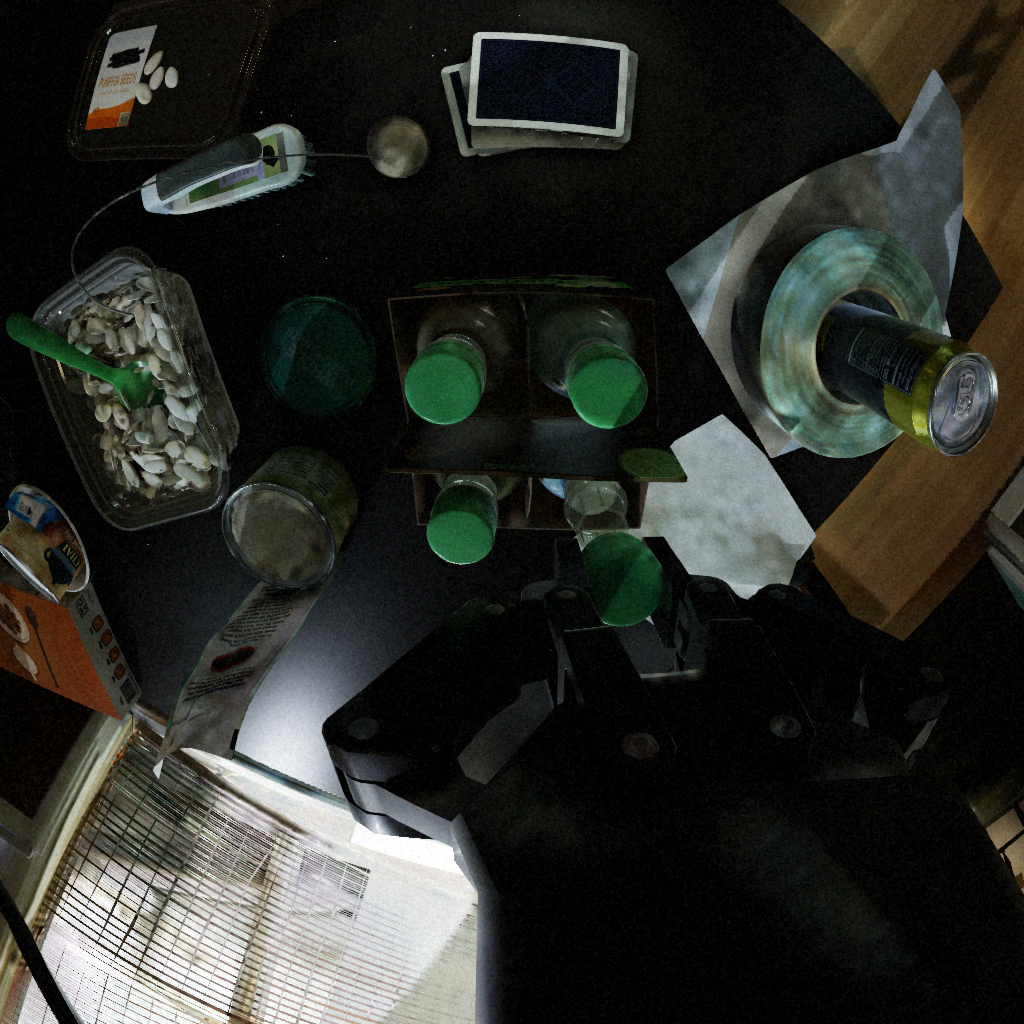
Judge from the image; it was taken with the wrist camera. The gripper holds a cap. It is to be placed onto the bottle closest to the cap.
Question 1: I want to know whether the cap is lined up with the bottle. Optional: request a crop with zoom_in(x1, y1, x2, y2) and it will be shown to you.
zoom_in(540, 470, 730, 660)
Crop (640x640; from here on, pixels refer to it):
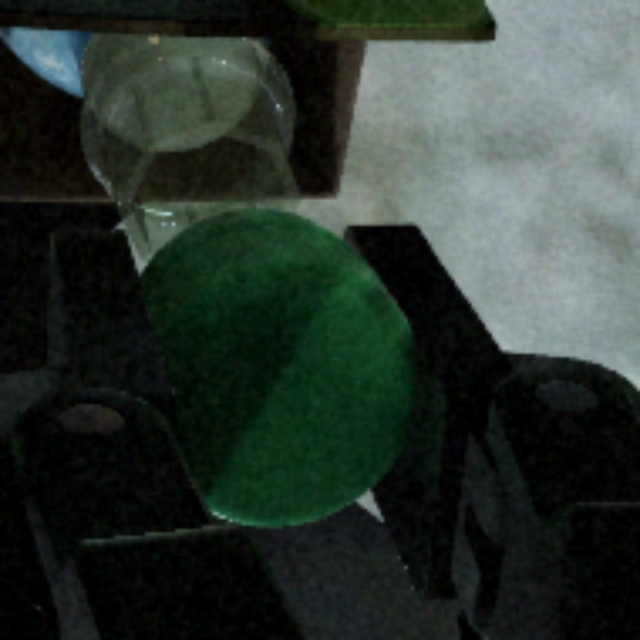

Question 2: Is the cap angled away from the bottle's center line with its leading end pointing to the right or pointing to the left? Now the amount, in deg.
Left, 6 degrees

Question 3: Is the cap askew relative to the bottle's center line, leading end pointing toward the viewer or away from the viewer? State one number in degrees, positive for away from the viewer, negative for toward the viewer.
+17

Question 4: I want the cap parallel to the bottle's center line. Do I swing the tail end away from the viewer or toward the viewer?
Away

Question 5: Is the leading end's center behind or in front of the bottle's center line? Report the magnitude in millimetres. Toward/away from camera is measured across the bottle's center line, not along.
In front, 1.9 mm

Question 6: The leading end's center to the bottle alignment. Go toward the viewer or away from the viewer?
Away
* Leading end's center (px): (248, 332)
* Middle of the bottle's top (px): (209, 202)
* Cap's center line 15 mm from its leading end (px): (280, 387)
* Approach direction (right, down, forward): [0.01, -0.50, 0.86]
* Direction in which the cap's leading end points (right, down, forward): [0.00, -0.22, 0.98]
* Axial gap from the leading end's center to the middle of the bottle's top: 26.8 mm
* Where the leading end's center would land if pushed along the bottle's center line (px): (210, 187)
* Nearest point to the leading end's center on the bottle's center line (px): (246, 349)
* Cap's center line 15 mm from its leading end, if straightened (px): (274, 431)
